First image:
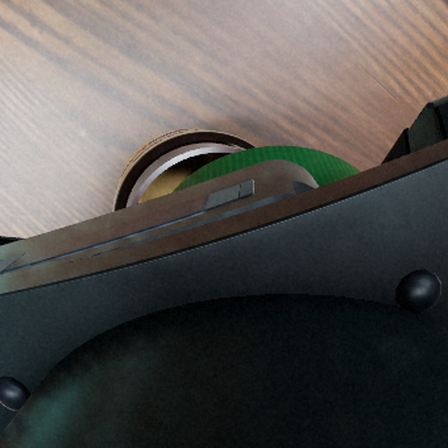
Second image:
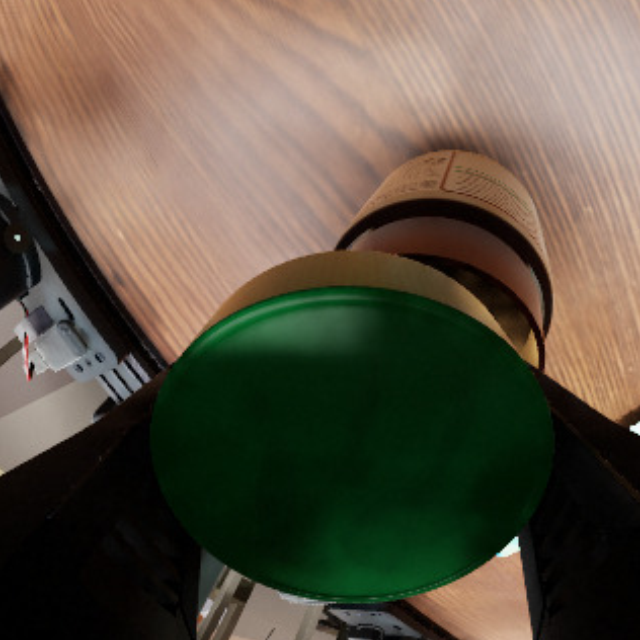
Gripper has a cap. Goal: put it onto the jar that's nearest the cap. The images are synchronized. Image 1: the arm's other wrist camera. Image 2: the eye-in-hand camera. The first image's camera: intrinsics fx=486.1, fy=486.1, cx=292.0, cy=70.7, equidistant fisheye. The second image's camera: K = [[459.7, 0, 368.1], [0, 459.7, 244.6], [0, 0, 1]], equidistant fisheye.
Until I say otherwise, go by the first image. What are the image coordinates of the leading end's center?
(274, 258)

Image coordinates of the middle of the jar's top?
(219, 240)

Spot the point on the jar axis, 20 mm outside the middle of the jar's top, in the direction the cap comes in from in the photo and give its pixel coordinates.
(233, 257)

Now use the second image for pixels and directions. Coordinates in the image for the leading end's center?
(352, 414)

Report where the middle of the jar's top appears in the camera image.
(421, 363)

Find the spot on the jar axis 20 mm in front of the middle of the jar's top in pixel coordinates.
(405, 424)

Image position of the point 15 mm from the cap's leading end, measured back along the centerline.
(351, 459)

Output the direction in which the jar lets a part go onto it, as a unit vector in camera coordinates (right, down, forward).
[0.26, -0.42, 0.87]

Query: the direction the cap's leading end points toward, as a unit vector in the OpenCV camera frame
[-0.02, -0.18, 0.98]

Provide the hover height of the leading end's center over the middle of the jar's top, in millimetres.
23.2

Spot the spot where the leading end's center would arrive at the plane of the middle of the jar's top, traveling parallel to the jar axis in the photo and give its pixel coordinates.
(380, 346)

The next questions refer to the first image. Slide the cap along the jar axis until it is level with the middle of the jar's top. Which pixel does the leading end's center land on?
(252, 238)

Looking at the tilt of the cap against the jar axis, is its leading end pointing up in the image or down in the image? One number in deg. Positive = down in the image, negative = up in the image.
-20

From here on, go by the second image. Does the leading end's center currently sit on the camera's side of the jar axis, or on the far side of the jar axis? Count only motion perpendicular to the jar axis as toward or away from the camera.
Camera's side
